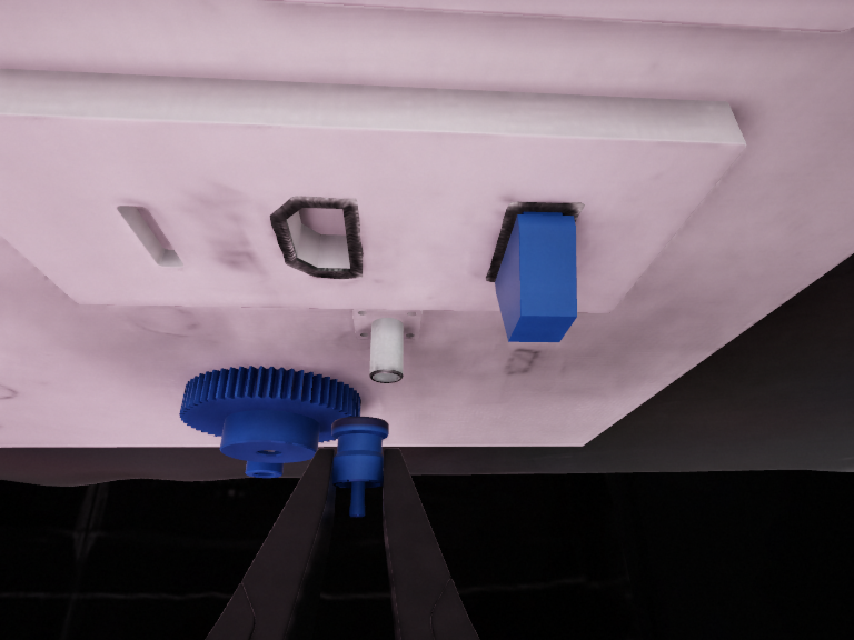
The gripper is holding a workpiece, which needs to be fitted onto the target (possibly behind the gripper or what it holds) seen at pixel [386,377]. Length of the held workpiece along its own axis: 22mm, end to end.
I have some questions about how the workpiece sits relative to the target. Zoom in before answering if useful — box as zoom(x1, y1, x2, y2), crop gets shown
zoom(230, 320, 450, 540)
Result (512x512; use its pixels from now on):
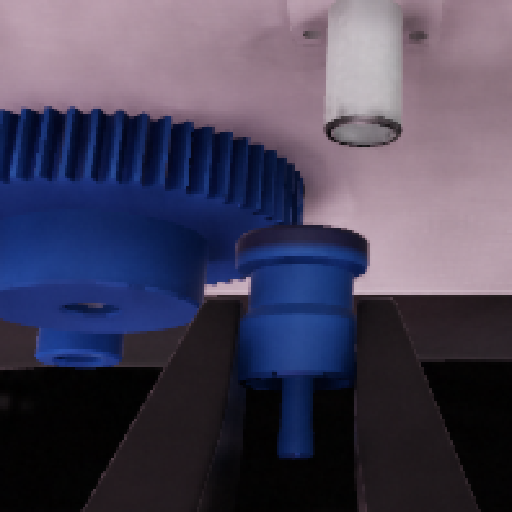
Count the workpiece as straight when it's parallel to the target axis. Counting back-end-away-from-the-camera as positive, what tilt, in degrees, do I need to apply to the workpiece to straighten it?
-2.2 degrees
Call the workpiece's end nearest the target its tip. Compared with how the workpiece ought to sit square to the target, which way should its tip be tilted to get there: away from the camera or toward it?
Away from the camera
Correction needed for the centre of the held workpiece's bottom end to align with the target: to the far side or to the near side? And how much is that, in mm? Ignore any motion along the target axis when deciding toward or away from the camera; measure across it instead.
8 mm to the near side
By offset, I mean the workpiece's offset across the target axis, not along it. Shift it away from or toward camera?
Toward
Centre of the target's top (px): (362, 134)
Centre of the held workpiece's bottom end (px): (303, 240)
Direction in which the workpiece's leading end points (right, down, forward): [-0.02, -0.90, 0.43]
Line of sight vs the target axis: 68.9°
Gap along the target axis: 9 mm
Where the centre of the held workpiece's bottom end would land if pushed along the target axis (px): (307, 160)
